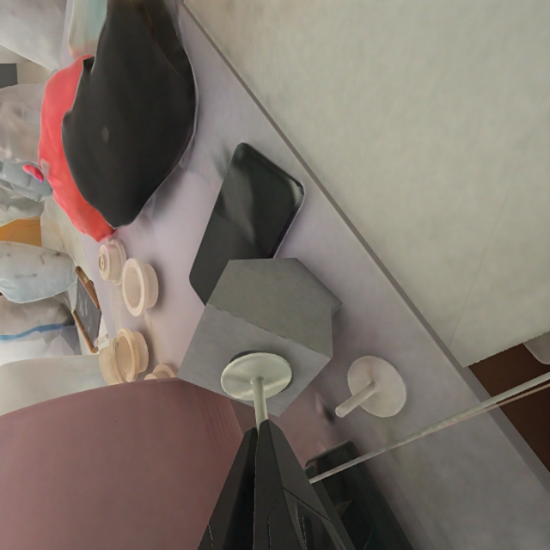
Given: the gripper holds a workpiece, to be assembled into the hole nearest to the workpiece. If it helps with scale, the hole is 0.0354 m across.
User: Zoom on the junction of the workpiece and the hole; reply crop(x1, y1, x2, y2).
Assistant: crop(170, 290, 300, 420)
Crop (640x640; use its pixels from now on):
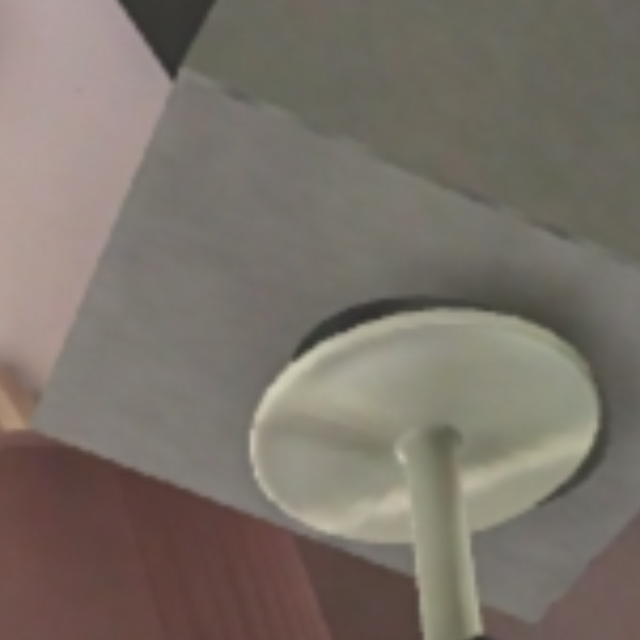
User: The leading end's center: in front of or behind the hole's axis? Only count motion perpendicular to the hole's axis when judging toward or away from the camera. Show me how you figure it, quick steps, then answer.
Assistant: Leading end at (426, 423), hole at (447, 410)
Gap along the axis ≈ 7.3 mm
Pushed straight in, it lands at (439, 366)
Its miss has a component of 42.0 px toward the viewer
Scale that way ≈ 6.02 px/mm
Offset = 42.0 / 6.02 = 7.0 mm
=> In front
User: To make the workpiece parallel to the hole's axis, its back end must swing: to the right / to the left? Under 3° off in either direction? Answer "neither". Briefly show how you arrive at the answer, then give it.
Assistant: Leading end at (426, 423)
20 mm back along its center line: (449, 609)
If it were straight, that would be at (385, 608)
The difference has a component of 63.2 px to the right
At about 11.17 px/mm, that's 63.2 / 11.17 = 5.7 mm
Its back end leans asin(5.7 / 20) = 17° that way, so its leading end points to the left
=> Left
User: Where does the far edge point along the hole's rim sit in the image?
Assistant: (426, 506)
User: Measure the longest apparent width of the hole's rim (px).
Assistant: 329
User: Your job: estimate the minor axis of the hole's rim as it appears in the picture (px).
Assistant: 208
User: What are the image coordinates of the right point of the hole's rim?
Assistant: (609, 446)
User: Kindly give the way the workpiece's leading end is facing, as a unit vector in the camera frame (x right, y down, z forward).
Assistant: [-0.15, -0.56, 0.81]
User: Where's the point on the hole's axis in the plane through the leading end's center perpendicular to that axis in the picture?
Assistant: (435, 468)
